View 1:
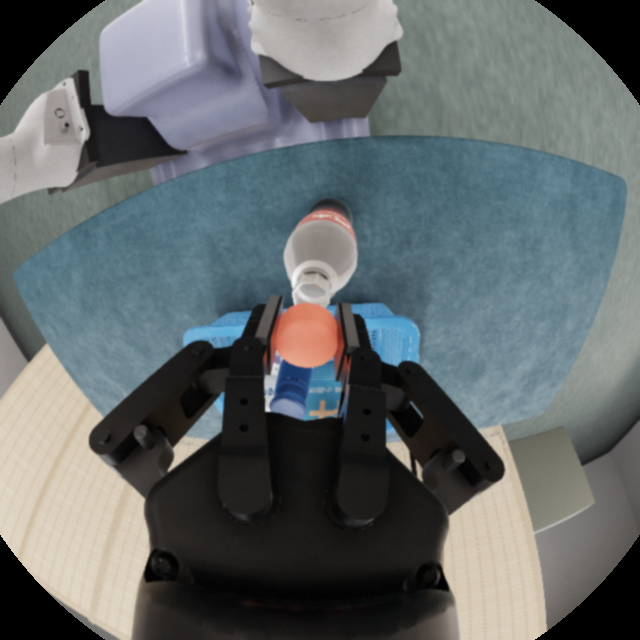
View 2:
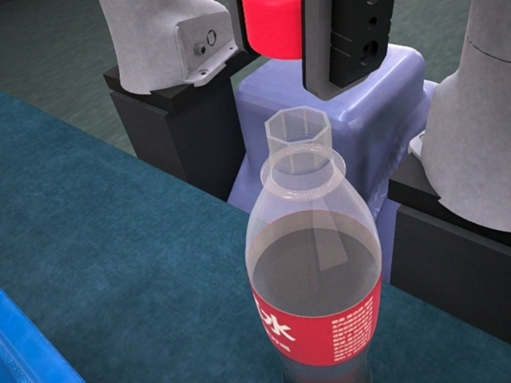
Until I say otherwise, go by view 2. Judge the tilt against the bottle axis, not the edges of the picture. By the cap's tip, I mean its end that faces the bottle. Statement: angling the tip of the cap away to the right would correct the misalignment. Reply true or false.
true
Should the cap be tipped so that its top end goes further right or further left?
left
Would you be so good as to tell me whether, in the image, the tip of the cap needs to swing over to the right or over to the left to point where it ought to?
It needs to swing 2° over to the right.
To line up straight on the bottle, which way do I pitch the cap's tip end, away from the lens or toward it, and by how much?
Toward the lens, 3°
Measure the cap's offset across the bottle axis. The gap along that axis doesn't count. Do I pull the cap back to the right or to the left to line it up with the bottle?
left
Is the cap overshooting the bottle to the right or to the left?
right
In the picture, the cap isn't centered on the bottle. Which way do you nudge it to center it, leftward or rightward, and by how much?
Leftward, 3 mm
